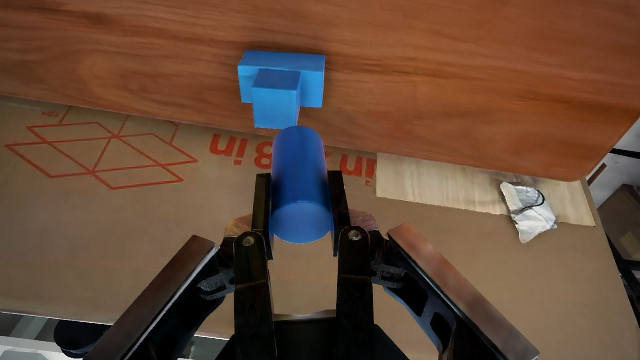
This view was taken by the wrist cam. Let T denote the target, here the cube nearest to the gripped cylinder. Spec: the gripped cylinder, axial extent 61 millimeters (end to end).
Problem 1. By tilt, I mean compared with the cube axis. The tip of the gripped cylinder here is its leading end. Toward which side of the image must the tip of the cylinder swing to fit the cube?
Right
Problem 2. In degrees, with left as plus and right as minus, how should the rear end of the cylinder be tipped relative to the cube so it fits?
+7°
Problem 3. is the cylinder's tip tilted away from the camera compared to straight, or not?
yes
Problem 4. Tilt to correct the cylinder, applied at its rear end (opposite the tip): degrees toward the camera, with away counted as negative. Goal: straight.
-3°
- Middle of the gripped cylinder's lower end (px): (297, 146)
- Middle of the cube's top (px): (274, 110)
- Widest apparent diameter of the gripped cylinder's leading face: 51 px
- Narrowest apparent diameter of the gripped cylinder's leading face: 41 px
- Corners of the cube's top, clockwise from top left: (250, 87), (296, 91), (296, 131), (253, 127)
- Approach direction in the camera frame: [0.06, -0.67, 0.74]
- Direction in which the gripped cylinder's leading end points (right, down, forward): [-0.07, -0.66, 0.75]
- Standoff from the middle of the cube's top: 33.7 mm
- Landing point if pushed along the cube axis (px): (303, 115)
